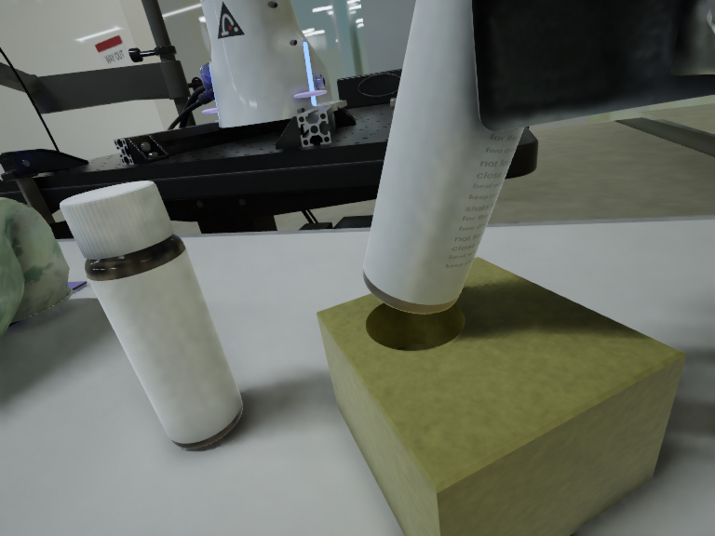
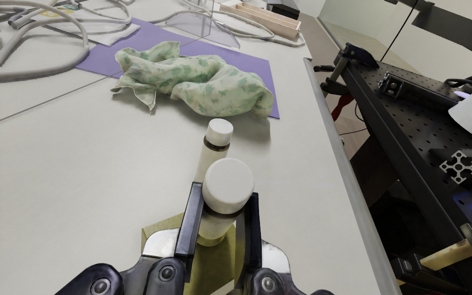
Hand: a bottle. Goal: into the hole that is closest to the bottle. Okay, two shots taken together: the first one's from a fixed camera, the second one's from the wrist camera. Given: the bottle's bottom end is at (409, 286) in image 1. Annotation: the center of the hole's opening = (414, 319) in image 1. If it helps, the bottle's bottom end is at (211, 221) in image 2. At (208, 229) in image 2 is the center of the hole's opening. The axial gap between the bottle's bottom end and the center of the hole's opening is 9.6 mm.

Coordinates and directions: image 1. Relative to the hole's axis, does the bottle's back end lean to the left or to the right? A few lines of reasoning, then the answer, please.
Lower end at (409, 286)
30 mm back along its center line: (443, 165)
If it were straight, that would be at (396, 161)
The difference has a component of 45.9 px to the right
At about 4.95 px/mm, that's 45.9 / 4.95 = 9.3 mm
Its back end leans asin(9.3 / 30) = 18° that way, so its lower end points to the left
So: right

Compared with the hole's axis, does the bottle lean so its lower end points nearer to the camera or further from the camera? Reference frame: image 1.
further
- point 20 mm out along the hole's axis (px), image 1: (406, 247)
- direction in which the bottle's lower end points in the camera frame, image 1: [-0.16, 0.83, 0.53]
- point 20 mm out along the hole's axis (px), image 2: (214, 214)
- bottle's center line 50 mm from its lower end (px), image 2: (221, 199)
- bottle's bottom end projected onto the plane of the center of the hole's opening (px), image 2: (208, 229)
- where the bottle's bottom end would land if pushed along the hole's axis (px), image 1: (412, 319)

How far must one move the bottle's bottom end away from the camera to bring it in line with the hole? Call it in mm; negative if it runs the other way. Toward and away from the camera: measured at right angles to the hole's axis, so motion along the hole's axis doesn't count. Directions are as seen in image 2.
-0.5
